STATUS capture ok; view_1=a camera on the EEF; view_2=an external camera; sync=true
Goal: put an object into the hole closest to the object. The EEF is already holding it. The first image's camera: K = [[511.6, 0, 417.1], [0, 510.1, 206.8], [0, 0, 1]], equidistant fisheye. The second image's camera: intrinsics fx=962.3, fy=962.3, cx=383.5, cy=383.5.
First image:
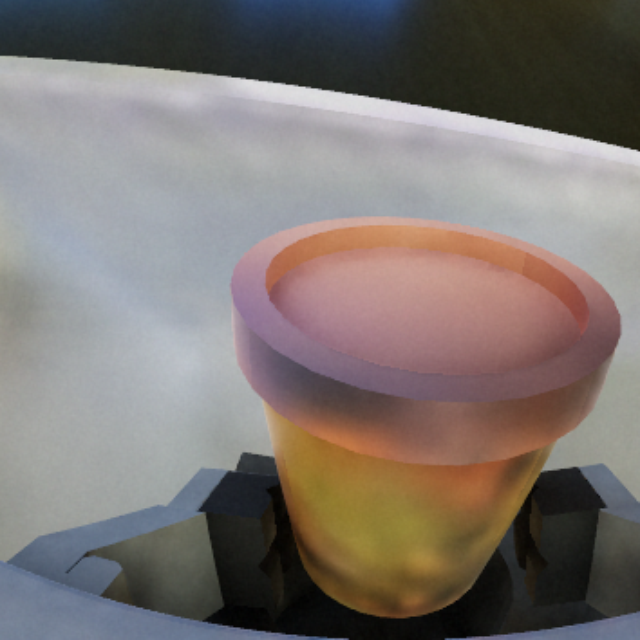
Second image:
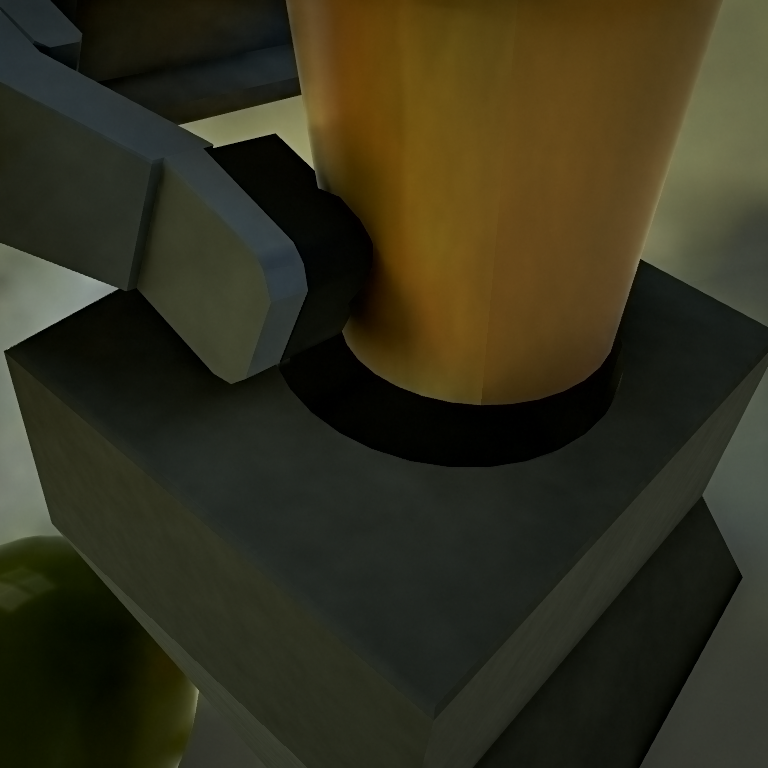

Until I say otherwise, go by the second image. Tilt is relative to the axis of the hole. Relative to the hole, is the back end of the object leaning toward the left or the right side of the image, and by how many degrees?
Toward the left side, 5 degrees

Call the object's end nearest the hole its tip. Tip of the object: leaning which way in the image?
Right

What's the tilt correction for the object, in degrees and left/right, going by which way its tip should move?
5° left

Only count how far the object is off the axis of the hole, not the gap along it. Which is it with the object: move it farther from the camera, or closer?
Move it farther from the camera, 3 mm.

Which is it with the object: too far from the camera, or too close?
Too close to the camera, 3 mm.

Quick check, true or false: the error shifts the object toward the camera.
True

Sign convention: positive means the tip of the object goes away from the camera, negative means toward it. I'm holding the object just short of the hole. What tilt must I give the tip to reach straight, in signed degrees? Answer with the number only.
5

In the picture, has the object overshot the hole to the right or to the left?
It has overshot to the right.

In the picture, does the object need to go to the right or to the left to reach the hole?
It needs to go to the left.
